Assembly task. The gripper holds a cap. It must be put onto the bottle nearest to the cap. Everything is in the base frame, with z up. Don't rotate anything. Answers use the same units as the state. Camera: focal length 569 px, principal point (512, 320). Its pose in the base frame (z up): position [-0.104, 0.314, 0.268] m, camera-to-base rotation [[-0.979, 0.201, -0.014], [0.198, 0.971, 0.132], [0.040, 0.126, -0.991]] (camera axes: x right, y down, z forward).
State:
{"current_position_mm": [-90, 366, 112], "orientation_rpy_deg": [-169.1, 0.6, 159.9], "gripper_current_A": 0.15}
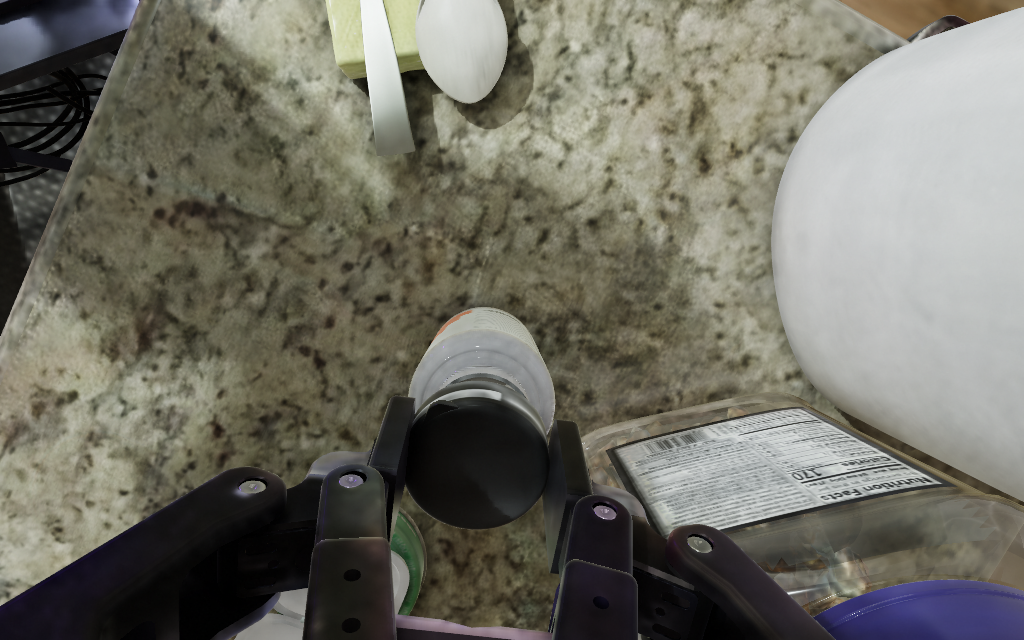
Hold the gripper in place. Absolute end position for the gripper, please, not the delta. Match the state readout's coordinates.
[-90, 366, 112]
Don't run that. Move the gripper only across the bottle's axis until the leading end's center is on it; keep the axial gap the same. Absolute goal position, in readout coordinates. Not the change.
[-91, 363, 112]
